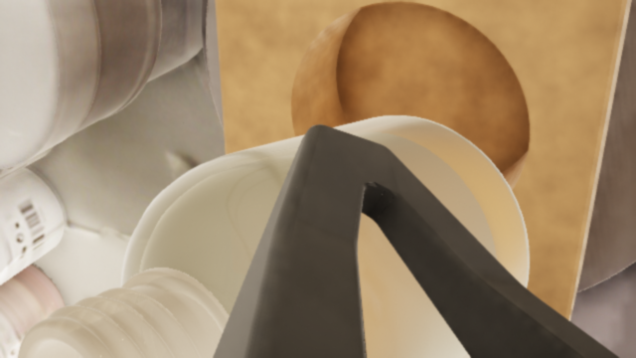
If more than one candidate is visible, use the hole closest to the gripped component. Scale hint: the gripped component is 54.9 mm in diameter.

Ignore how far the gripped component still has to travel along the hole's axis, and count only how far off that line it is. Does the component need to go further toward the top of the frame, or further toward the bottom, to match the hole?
Further toward the top
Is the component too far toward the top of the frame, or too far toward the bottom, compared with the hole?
Too far toward the bottom
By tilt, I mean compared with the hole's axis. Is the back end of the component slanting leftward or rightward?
It slants leftward.
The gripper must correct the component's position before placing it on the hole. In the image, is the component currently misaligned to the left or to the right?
To the right
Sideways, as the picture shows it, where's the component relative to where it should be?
Too far right
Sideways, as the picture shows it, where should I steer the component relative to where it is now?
Further left
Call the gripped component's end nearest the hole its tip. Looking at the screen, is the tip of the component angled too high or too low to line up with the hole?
Too low
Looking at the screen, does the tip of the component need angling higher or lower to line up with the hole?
Higher
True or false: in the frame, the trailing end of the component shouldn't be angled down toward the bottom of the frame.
False
